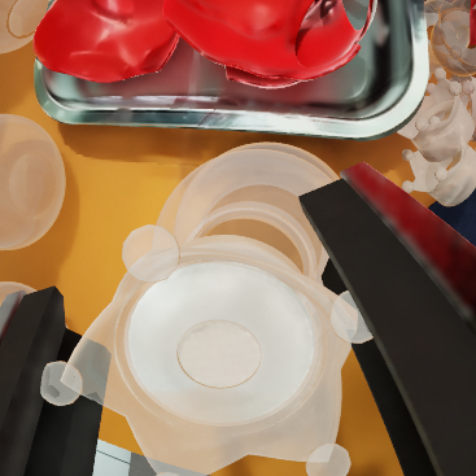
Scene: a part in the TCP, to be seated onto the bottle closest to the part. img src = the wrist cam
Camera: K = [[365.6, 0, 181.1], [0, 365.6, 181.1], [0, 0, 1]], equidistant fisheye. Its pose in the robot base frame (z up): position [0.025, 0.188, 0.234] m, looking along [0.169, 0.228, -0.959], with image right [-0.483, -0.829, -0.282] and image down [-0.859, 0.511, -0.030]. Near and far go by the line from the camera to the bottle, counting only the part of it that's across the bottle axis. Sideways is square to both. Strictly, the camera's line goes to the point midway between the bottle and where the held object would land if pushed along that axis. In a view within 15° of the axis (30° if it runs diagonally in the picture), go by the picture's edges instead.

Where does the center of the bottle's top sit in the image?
(241, 281)
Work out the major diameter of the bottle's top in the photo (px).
139 px
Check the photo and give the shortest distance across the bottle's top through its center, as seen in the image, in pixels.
134 px
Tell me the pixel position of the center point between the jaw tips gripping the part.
(191, 284)
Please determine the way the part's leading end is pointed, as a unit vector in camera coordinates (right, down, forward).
[0.18, -0.06, 0.98]
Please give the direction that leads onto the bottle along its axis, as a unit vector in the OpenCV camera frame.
[0.28, 0.03, 0.96]
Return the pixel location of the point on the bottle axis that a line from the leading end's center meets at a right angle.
(230, 302)
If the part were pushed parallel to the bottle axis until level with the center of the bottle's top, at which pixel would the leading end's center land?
(236, 298)
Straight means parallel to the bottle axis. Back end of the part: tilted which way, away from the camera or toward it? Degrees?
Away from the camera, 2°
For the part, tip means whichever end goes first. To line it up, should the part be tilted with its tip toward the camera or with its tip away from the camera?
Tilt it 2° with its tip away from the camera.
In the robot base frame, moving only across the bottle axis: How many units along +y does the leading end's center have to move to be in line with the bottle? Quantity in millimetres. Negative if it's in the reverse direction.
-3.3
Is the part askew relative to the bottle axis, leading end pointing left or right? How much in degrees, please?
Left, 8°
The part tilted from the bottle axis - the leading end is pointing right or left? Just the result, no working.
Left
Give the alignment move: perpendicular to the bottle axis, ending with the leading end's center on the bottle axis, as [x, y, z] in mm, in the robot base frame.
[3.4, -3.3, 0.0]
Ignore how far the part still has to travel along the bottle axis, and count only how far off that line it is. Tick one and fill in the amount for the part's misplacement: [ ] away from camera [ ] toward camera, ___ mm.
Away from camera, 4.6 mm
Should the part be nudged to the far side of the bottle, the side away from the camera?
No
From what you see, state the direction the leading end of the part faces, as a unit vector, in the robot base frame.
[0.13, 0.04, -0.99]
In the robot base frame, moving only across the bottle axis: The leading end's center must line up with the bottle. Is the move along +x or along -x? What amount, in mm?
+x, 3.4 mm
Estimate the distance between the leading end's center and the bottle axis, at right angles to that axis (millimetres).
4.7 mm
